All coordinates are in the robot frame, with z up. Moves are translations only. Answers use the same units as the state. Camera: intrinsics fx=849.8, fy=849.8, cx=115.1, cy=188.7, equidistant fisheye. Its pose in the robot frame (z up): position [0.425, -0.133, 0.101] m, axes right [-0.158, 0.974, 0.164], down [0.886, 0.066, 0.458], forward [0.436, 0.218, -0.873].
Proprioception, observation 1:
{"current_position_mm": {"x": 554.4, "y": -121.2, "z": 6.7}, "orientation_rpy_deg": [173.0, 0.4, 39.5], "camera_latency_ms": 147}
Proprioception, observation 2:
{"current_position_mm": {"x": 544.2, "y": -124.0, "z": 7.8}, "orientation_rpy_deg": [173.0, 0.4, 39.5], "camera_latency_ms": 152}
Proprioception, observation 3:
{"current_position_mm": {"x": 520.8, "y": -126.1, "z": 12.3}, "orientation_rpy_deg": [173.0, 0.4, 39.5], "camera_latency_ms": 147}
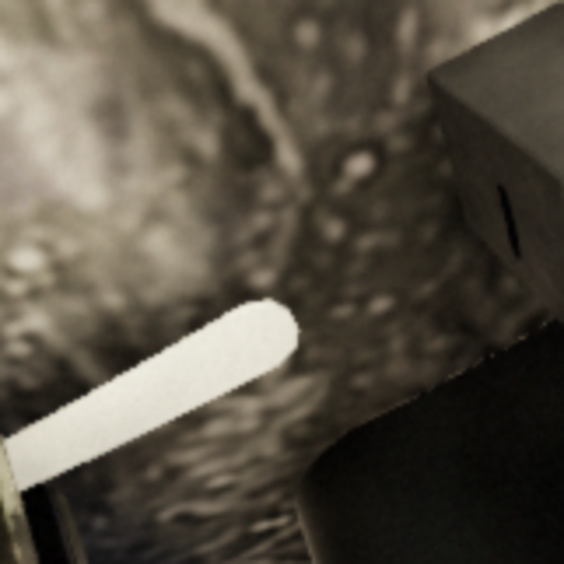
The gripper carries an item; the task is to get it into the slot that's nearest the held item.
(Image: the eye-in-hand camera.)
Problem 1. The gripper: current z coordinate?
12.3 mm
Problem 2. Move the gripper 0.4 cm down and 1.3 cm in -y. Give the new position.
{"x": 520.8, "y": -139.1, "z": 8.3}
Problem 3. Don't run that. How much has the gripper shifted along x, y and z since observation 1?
{"x": -33.6, "y": -4.9, "z": 5.6}
